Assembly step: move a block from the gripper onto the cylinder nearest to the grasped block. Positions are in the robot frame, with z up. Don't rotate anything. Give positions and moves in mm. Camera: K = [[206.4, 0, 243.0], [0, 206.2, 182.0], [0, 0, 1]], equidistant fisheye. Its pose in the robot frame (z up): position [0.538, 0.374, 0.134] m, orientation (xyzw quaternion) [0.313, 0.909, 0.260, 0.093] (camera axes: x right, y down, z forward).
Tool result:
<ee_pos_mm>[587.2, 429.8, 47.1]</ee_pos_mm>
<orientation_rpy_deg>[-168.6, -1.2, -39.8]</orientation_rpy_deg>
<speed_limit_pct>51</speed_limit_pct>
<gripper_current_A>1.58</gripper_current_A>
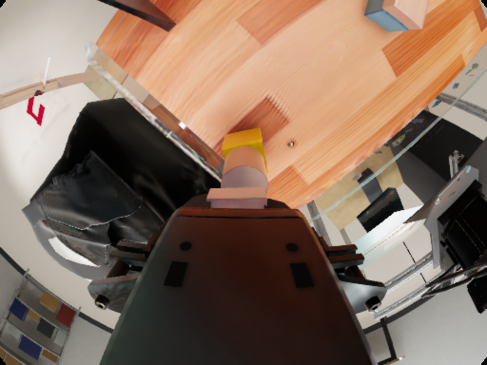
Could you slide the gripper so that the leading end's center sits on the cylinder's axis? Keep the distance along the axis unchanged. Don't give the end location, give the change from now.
[-7.6, -3.7, 0.0]
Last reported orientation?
[-168.6, -1.2, -39.8]
